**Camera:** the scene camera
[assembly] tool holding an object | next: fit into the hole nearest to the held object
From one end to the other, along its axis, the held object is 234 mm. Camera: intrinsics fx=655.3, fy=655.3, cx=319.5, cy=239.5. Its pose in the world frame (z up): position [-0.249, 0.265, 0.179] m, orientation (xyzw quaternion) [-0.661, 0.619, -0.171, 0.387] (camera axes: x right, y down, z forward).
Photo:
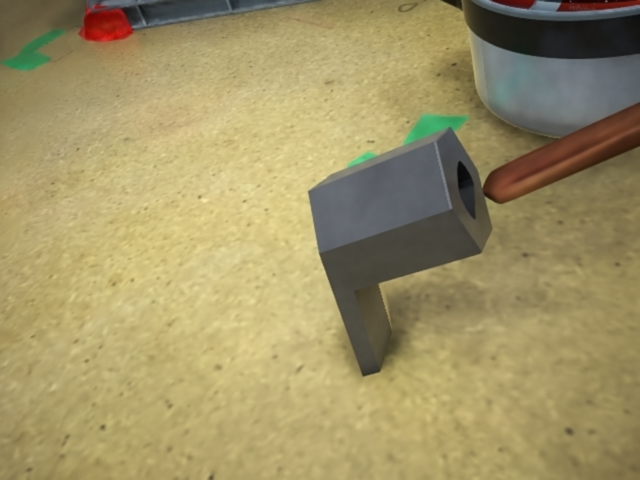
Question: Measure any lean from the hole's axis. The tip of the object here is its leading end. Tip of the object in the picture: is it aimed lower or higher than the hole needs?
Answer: lower
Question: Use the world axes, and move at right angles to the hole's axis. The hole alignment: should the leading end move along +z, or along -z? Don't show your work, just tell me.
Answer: +z
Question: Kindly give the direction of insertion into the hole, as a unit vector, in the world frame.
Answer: [0.00, 0.95, -0.31]
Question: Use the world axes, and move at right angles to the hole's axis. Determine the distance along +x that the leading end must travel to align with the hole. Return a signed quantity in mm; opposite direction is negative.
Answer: -3.4
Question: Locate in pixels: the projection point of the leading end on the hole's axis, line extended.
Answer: (475, 184)
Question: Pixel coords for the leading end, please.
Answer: (484, 192)
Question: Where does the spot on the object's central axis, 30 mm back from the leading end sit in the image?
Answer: (589, 145)
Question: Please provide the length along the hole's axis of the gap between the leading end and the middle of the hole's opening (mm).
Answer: 2.6 mm
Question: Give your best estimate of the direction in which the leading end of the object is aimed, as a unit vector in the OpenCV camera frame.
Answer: [-0.78, 0.37, 0.50]
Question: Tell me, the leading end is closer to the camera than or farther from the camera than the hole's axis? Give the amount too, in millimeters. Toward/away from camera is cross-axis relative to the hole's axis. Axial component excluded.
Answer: farther, 6.4 mm
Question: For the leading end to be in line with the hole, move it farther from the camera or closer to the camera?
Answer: closer
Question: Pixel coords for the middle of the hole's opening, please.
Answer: (466, 187)
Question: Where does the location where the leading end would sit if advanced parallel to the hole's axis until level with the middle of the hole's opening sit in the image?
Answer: (475, 195)
